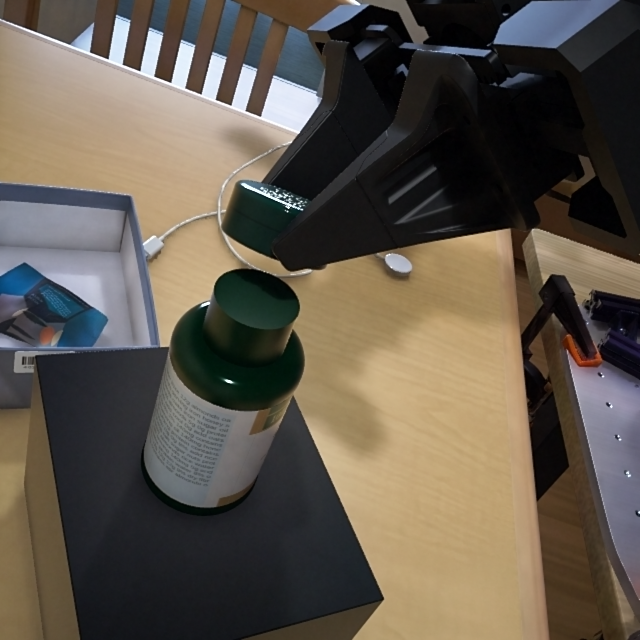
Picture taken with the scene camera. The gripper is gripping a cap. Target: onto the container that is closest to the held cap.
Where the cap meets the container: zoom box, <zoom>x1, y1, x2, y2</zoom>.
<zoom>160, 140, 370, 350</zoom>
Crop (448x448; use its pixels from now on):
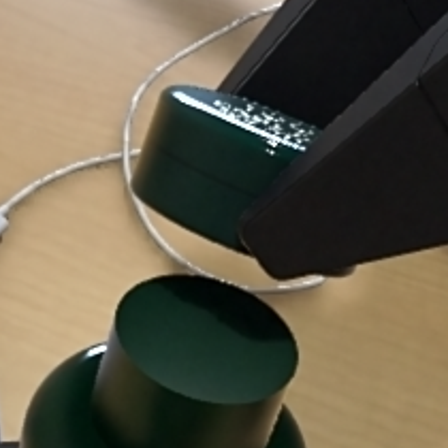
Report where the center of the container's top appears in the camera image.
(207, 336)
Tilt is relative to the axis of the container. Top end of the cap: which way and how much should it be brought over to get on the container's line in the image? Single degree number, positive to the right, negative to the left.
-2°
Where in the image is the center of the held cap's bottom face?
(242, 229)
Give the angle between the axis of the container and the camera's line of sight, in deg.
50°
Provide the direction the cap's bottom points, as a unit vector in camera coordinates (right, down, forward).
[-0.37, 0.89, 0.25]
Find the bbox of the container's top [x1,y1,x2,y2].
[114, 273, 298, 404]
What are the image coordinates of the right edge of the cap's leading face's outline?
(354, 273)
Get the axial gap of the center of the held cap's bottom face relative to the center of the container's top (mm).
13.9 mm
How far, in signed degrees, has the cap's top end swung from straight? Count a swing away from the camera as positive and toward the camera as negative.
+25°
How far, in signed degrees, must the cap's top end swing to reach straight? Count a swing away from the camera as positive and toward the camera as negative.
-25°
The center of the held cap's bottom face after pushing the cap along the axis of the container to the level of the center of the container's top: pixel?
(220, 292)
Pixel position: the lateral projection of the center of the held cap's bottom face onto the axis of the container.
(230, 272)
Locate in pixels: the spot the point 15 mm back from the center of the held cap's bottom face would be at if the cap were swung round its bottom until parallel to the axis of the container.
(267, 155)
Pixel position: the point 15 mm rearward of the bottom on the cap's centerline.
(275, 144)
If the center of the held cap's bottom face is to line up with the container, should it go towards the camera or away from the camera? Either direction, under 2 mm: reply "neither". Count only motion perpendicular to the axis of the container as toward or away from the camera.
Towards
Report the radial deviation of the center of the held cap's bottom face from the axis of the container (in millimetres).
12.1 mm
